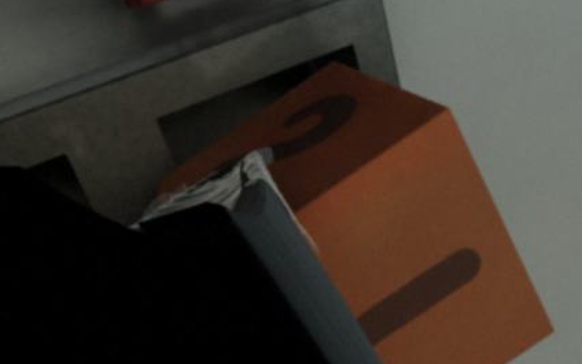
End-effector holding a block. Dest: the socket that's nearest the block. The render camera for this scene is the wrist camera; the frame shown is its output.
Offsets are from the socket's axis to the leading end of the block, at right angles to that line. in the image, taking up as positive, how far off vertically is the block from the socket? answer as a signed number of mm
-4.6 mm

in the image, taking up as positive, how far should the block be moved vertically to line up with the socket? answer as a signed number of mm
+4.6 mm

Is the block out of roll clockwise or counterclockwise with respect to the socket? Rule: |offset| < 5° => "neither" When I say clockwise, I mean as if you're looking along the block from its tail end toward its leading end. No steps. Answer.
counterclockwise

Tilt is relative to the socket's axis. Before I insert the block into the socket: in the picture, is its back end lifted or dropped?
Dropped

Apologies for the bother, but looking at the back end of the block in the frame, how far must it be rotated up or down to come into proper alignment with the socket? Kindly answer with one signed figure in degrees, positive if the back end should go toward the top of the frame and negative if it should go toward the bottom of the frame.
+3°

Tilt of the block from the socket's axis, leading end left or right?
right

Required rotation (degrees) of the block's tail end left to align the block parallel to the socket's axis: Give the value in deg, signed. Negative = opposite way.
-5

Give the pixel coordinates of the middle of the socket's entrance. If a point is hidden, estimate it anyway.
(289, 176)

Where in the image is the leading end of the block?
(299, 201)

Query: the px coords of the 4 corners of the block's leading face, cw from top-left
(155, 181), (333, 59), (422, 218), (270, 321)

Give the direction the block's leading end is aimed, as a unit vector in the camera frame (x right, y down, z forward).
[-0.22, -0.35, 0.91]

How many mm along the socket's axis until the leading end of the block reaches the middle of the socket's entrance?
6.3 mm

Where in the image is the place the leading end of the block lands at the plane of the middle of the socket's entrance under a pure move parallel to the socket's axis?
(291, 193)

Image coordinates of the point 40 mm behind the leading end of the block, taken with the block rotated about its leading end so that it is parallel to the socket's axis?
(377, 276)

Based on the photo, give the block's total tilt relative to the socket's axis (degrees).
6°
